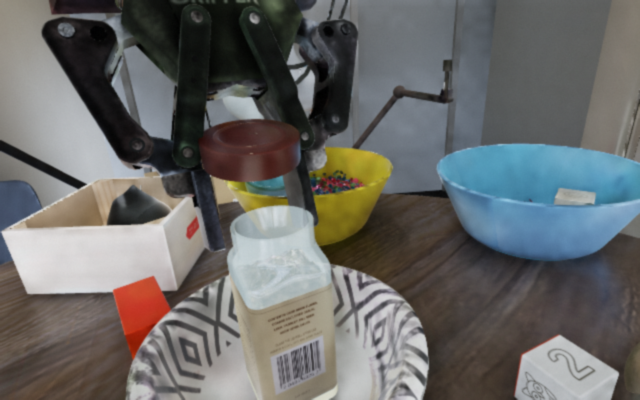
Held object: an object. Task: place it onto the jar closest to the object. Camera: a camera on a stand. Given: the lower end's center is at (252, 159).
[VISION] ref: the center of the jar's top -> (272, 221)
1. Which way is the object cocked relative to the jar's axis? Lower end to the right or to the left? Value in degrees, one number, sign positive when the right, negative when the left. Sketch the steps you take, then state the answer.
Lower end at (252, 159)
10 mm back along its center line: (250, 139)
If it were straight, that would be at (249, 138)
The difference has a component of 0.9 px to the right
At about 2.27 px/mm, that's 0.9 / 2.27 = 0.4 mm
Its top leans asin(0.4 / 10) = 2° that way, so its lower end points to the left
Answer: -2
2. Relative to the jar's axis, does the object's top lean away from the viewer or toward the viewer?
toward
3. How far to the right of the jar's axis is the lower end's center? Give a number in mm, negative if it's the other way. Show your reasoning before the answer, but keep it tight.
Lower end at (252, 159), jar at (272, 221)
Gap along the axis ≈ 27.8 mm
Pushed straight on, it lands at (259, 215)
Its miss has a component of 11.4 px to the left
Scale that way ≈ 2.13 px/mm
Offset = 11.4 / 2.13 = 5.4 mm
Answer: -5.4
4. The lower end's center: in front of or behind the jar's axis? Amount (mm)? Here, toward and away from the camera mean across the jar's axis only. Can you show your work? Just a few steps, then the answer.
Lower end at (252, 159), jar at (272, 221)
Gap along the axis ≈ 27.8 mm
Pushed straight on, it lands at (259, 215)
Its miss has a component of 8.0 px away from the viewer
Scale that way ≈ 0.85 px/mm
Offset = 8.0 / 0.85 = 9.4 mm
Answer: 9.4 mm behind
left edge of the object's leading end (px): (202, 163)
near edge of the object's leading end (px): (254, 182)
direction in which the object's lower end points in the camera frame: [-0.01, 0.86, 0.51]
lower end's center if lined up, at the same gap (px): (265, 164)
